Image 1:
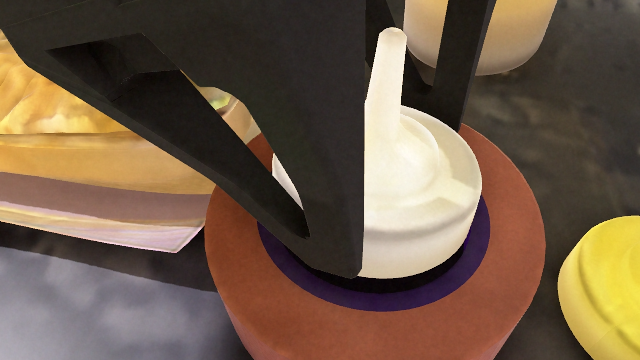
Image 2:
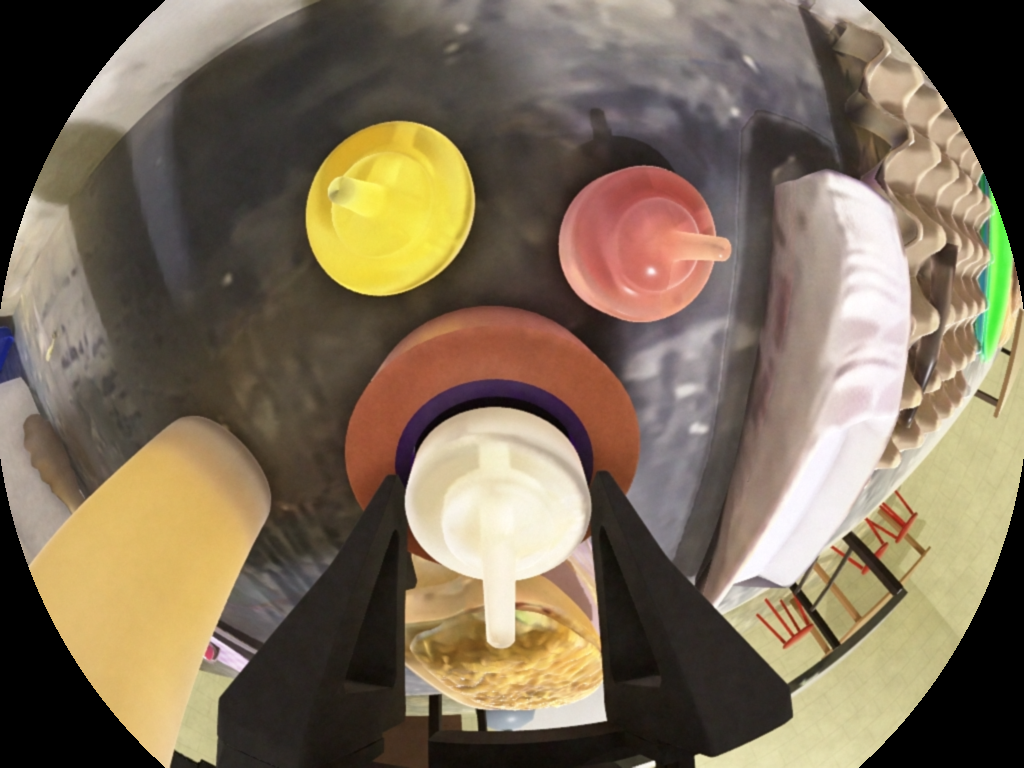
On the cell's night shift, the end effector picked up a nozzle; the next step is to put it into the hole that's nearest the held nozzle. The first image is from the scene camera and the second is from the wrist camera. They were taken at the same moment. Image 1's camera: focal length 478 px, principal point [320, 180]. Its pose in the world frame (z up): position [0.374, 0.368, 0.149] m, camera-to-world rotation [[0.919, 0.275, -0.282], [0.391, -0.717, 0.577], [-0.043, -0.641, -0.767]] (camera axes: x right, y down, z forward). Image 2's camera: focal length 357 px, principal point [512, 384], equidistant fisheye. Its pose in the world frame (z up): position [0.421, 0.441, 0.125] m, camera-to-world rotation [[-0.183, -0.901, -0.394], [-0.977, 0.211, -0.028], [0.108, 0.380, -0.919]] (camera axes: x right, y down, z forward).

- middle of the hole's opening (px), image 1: [370, 208]
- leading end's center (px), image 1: [370, 200]
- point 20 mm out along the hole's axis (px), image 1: [373, 163]
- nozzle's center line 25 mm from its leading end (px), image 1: [379, 136]
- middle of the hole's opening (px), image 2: [496, 478]
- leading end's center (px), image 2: [497, 486]
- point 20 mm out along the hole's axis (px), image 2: [501, 521]
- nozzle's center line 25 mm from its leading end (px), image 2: [498, 544]
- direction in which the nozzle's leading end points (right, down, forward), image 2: [-0.04, -0.36, 0.93]
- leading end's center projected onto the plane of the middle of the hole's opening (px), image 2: [496, 478]
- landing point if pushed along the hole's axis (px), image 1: [369, 208]
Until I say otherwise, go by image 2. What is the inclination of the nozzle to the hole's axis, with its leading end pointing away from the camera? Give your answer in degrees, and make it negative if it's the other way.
+2
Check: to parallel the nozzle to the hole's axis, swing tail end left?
no
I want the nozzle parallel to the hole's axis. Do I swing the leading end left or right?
left
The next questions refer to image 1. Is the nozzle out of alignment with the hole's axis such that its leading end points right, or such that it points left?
left
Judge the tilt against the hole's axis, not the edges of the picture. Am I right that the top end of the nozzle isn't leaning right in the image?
No
